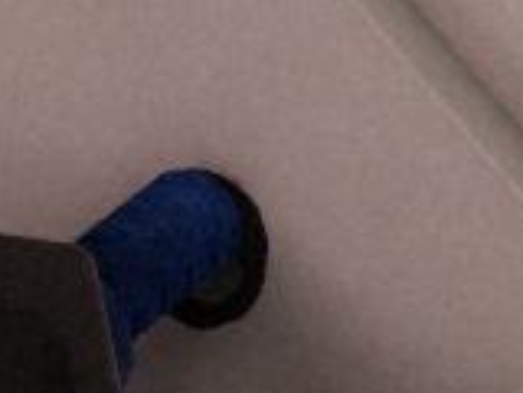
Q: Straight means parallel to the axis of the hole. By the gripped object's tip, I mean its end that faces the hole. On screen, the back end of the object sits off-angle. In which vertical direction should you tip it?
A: Up
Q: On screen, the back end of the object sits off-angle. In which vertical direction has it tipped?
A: Down
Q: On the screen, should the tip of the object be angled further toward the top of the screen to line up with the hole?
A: No
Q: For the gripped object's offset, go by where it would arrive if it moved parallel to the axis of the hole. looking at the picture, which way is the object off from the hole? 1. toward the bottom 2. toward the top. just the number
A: 2
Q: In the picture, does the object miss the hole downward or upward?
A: It misses upward in the picture.
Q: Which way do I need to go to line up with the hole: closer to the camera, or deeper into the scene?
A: Deeper into the scene.
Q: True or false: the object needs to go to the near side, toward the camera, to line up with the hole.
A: False
